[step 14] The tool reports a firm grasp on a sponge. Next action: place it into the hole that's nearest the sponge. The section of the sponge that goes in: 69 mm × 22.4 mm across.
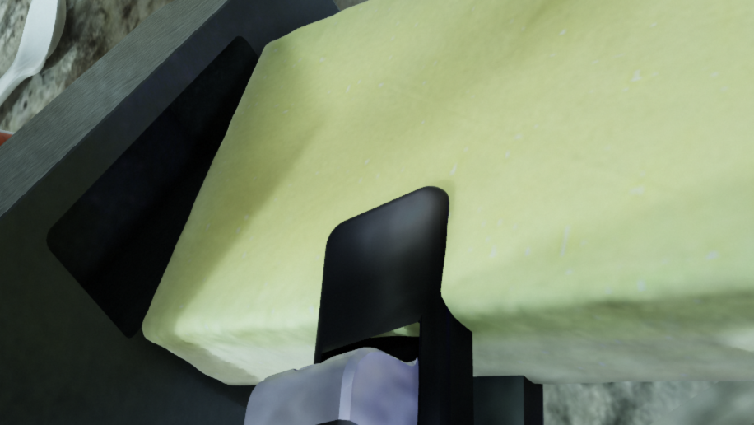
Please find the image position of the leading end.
(242, 204)
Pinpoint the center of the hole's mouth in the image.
(191, 170)
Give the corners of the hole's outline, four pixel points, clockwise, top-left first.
(241, 31), (301, 120), (129, 341), (39, 237)
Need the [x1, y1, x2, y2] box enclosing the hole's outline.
[39, 31, 301, 341]
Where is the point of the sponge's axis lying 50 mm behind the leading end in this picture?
(440, 158)
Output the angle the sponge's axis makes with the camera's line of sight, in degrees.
40 degrees
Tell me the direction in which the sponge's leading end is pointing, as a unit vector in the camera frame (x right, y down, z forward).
[-0.71, 0.16, 0.69]
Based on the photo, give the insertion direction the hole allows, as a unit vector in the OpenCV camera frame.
[-0.74, 0.20, 0.64]
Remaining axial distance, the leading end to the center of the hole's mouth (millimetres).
12 mm
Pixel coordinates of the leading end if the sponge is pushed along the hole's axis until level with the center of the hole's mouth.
(204, 214)
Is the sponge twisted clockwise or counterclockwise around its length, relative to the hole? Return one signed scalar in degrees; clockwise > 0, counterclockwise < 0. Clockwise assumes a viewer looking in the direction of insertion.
-17
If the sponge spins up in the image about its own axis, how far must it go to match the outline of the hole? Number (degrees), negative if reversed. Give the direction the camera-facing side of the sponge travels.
17
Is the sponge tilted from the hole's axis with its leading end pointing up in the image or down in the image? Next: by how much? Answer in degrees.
Up, 1 degree
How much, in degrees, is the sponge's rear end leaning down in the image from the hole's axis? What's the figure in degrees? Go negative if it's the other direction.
1
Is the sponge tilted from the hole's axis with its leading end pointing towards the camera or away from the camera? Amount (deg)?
Away, 4 degrees
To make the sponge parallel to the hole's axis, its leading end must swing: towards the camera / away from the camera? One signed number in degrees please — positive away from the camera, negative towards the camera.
-4
